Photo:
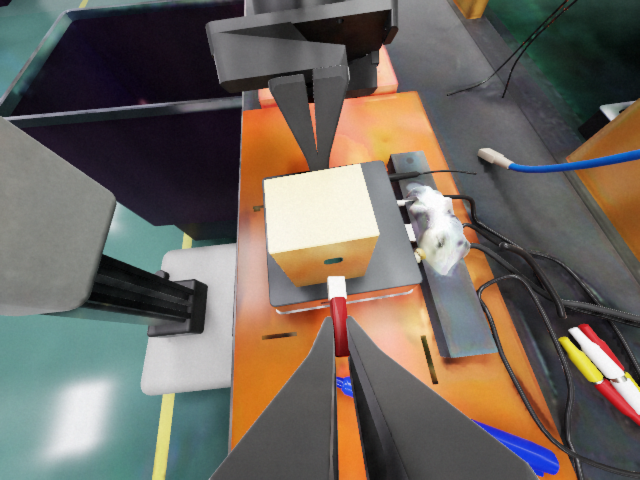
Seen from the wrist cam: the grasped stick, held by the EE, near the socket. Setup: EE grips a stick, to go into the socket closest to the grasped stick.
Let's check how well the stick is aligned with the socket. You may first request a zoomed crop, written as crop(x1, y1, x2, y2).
crop(280, 240, 400, 360)
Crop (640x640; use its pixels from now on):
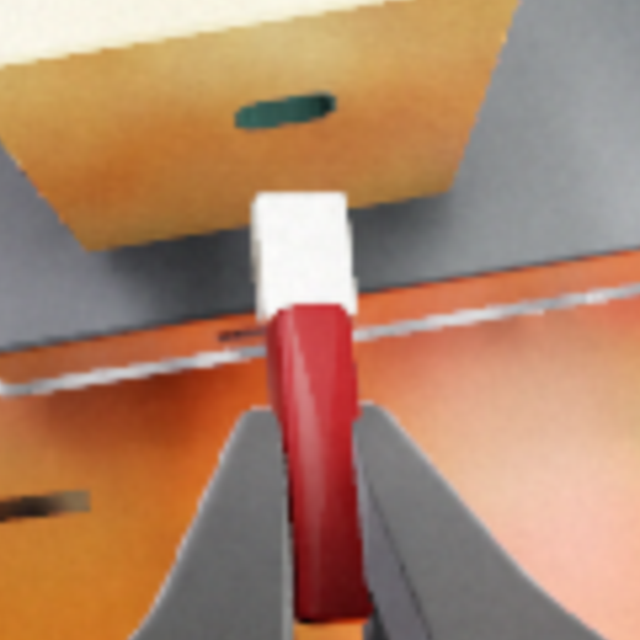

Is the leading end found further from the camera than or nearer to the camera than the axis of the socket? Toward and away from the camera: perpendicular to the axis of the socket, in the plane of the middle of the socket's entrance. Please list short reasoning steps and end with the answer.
Leading end at (297, 198), socket at (285, 112)
Gap along the axis ≈ 9.4 mm
Pushed straight in, it lands at (279, 100)
Its miss has a component of 13.0 px nearer to the camera
Scale that way ≈ 3.42 px/mm
Offset = 13.0 / 3.42 = 3.8 mm
Final answer: Nearer

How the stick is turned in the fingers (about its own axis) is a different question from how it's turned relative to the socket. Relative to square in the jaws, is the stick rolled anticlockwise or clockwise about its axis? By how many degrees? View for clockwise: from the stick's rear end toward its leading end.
Can't tell exactly from this view: somewhere between 25° clockwise and 3° anticlockwise. I'd look again from closer, or from another side.

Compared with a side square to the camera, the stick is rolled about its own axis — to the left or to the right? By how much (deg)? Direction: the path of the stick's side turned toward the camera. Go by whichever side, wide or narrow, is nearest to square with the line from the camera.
Hard to tell from this view: somewhere between 7° left and 21° right. I'd look again from closer, or from another side.

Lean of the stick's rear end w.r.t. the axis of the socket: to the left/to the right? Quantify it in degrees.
Left, 6°

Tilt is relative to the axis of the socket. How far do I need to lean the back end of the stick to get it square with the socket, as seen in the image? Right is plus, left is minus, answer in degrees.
6°

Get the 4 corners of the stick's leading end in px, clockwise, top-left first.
(256, 194), (345, 192), (335, 203), (249, 204)

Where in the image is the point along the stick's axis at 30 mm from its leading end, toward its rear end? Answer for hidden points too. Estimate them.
(327, 567)

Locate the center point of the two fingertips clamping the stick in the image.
(313, 462)

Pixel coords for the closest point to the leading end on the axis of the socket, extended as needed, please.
(303, 208)
